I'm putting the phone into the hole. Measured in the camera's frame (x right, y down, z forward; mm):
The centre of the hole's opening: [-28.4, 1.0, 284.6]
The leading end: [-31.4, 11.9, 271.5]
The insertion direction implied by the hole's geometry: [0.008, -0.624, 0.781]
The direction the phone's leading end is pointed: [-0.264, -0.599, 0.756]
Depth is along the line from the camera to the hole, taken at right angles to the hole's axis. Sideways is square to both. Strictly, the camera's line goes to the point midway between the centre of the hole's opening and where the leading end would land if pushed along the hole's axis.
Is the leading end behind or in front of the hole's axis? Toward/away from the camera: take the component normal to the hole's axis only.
behind

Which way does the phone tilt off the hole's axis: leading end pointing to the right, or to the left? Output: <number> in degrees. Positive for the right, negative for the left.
-15

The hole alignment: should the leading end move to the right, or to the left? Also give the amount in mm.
right, 2.8 mm

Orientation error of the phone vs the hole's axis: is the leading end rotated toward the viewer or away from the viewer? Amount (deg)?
away, 3°
